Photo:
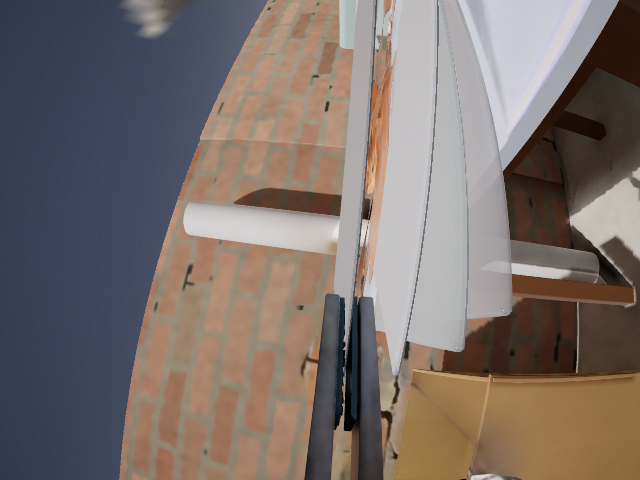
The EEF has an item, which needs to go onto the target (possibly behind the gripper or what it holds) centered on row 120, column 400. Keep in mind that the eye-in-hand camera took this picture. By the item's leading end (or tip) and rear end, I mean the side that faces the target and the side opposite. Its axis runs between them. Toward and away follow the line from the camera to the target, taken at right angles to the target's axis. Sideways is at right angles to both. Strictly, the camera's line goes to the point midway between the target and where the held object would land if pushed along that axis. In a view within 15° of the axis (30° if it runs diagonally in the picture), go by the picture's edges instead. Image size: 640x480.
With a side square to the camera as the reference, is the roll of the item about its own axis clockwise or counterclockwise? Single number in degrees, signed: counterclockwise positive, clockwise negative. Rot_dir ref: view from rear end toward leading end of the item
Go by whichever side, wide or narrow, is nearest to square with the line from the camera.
14

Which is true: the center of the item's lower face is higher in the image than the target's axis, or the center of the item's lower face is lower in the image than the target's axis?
lower

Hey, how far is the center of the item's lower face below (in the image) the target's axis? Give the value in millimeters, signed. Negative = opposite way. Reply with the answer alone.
3.0

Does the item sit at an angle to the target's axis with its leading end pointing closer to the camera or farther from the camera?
farther

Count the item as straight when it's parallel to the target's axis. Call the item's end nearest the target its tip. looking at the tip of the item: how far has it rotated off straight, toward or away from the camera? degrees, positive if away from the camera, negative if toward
+6°

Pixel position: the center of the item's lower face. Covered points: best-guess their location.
(357, 120)

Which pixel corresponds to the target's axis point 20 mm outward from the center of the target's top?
(367, 116)

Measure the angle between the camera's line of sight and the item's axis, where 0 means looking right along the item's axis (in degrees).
86°

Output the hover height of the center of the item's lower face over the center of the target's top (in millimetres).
26.1 mm

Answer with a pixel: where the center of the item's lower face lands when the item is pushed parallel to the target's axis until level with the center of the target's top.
(399, 125)
